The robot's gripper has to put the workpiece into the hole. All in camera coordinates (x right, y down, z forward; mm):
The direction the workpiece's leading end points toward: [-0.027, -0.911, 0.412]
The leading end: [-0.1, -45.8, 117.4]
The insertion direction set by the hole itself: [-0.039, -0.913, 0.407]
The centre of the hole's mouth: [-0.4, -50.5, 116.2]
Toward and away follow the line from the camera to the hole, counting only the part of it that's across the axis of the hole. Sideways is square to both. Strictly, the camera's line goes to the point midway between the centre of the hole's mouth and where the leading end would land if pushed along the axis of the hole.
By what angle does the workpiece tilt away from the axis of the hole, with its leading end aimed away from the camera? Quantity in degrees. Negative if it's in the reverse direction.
0
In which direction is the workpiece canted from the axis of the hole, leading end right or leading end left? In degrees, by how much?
right, 1 degree
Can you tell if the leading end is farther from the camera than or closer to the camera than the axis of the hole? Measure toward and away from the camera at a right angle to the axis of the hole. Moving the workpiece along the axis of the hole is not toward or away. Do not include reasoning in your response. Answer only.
farther
